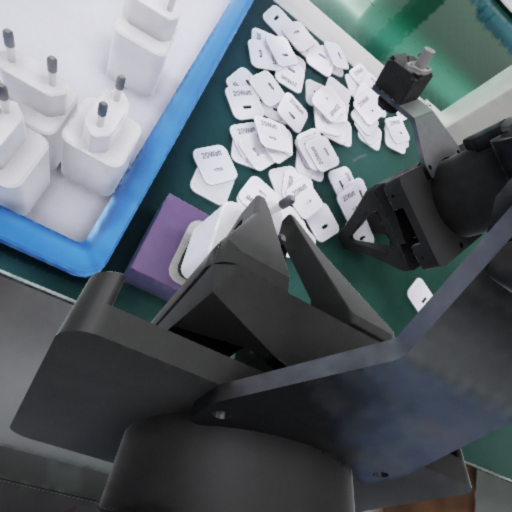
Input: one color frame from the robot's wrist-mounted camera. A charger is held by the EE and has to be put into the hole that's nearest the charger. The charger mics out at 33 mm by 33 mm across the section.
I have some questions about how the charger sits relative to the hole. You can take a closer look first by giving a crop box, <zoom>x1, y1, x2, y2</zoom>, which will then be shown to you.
<zoom>110, 130, 340, 360</zoom>
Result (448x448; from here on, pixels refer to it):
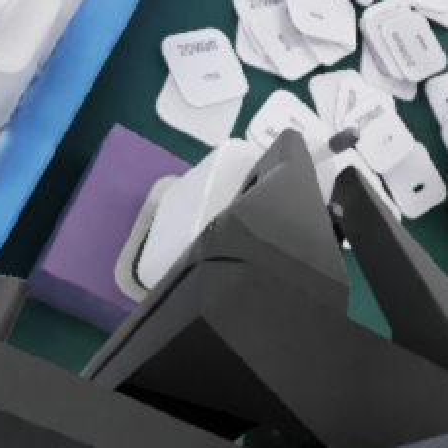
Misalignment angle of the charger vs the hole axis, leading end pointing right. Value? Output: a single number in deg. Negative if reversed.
0
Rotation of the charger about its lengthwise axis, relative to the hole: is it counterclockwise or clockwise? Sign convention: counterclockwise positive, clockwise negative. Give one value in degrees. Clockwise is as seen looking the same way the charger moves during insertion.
+6
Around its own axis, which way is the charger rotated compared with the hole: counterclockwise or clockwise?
Counterclockwise
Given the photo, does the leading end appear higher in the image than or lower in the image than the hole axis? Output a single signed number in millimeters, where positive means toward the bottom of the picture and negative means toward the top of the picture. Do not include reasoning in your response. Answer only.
+3
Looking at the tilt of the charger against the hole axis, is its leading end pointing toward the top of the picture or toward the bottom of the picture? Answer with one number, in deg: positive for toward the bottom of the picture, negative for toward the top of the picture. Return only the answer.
-2
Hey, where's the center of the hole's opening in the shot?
(195, 256)
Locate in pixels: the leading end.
(200, 252)
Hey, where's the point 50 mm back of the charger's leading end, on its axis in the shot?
(278, 209)
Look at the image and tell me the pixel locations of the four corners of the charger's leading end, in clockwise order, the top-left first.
(166, 181), (262, 223), (234, 322), (131, 283)
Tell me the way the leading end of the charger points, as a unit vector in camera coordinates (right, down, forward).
[-0.47, 0.21, 0.86]
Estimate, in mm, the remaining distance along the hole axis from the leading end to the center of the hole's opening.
17 mm
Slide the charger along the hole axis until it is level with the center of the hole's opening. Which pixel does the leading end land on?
(181, 264)
